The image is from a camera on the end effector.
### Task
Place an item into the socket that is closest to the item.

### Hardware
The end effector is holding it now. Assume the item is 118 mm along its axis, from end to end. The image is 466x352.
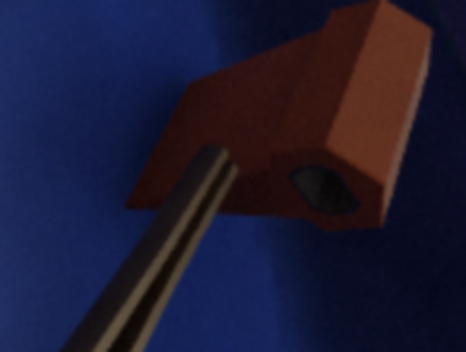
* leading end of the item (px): (218, 159)
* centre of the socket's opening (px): (324, 190)
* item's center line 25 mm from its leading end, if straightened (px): (145, 307)
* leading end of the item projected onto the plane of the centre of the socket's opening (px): (233, 130)
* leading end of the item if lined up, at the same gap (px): (312, 222)
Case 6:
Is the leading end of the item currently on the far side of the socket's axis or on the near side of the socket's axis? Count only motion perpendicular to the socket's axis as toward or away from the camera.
near side
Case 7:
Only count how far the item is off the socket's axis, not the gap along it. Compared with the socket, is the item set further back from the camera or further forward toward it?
Further forward
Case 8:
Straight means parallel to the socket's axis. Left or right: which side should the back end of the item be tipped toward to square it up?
Right
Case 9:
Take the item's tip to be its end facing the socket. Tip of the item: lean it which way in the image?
Left
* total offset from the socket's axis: 15.4 mm
